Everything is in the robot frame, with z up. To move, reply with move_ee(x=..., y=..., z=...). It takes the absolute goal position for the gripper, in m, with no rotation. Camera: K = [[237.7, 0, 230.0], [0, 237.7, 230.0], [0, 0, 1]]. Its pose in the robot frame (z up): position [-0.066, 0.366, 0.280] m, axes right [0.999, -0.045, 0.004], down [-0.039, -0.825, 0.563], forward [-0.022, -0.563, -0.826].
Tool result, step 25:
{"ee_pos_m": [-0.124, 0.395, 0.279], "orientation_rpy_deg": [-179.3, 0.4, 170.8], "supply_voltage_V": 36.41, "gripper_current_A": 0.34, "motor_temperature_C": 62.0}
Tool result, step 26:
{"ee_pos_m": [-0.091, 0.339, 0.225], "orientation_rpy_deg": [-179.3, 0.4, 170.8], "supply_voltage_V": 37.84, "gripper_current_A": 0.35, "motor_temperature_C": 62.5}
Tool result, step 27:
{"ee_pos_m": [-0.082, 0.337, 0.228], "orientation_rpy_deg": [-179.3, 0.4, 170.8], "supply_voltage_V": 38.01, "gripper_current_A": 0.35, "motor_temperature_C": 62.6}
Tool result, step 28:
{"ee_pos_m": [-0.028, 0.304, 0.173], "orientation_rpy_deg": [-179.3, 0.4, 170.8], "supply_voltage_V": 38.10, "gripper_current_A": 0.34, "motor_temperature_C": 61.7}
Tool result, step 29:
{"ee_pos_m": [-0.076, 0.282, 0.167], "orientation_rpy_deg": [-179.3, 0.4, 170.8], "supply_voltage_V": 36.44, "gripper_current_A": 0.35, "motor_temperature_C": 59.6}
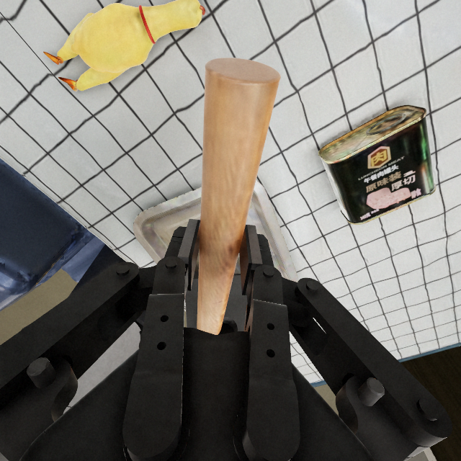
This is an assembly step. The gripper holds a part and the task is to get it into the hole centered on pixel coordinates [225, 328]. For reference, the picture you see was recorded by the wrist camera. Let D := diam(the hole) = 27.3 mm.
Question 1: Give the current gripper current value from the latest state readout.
0.35 A
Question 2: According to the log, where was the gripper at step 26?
[-0.091, 0.339, 0.225]
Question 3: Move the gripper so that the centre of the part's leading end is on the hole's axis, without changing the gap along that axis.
move_ee(x=-0.057, y=0.279, z=0.164)
